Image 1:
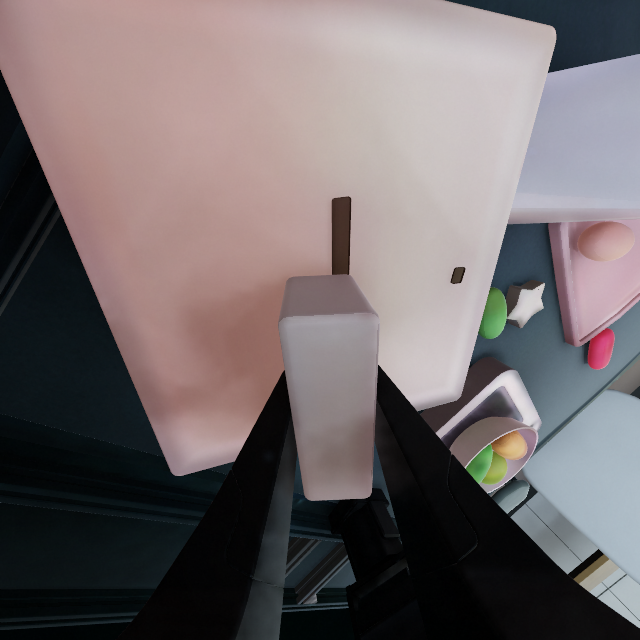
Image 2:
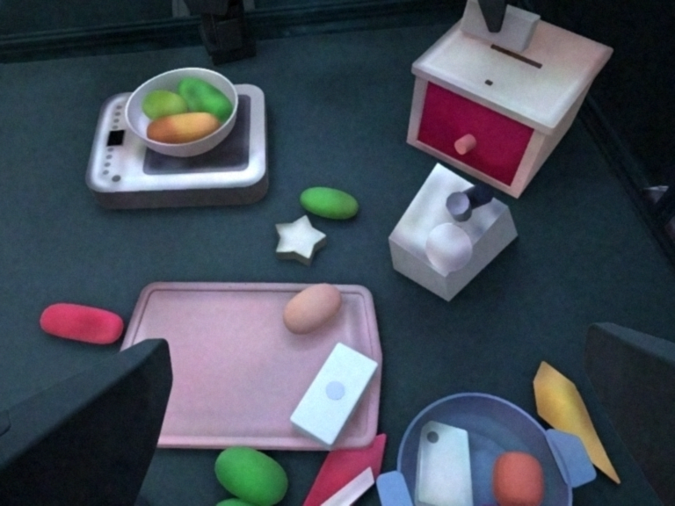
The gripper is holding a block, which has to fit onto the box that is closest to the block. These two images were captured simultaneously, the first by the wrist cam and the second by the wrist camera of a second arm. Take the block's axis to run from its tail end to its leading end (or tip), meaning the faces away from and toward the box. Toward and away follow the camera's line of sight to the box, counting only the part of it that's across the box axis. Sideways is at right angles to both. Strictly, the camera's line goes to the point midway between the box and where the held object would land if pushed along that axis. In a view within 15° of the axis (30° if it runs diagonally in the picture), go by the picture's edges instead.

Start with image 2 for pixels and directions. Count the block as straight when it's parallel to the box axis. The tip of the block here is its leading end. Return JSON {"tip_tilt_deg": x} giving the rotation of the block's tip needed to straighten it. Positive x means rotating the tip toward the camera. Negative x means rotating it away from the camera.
{"tip_tilt_deg": -14.9}

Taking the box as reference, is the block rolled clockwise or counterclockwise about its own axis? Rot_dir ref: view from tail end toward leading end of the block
Counterclockwise

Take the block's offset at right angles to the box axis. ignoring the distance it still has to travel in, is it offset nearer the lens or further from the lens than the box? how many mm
further from the lens, 16.8 mm

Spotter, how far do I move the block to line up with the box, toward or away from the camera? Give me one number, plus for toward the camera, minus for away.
+16.8 mm
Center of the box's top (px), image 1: (342, 285)
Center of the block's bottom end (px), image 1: (325, 361)
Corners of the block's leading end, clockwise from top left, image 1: (284, 276), (355, 271), (354, 422), (303, 426)
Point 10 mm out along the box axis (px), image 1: (353, 293)
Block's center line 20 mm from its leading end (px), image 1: (328, 397)
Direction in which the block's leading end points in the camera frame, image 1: [-0.04, -0.44, 0.90]
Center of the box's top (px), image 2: (514, 56)
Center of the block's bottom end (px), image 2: (493, 38)
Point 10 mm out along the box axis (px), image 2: (517, 48)
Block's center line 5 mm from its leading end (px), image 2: (495, 33)
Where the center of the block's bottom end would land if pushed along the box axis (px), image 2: (492, 41)
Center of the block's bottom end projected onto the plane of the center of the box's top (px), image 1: (322, 356)

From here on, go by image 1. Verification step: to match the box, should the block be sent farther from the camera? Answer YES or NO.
NO

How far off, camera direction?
19.3 mm too far from the camera.
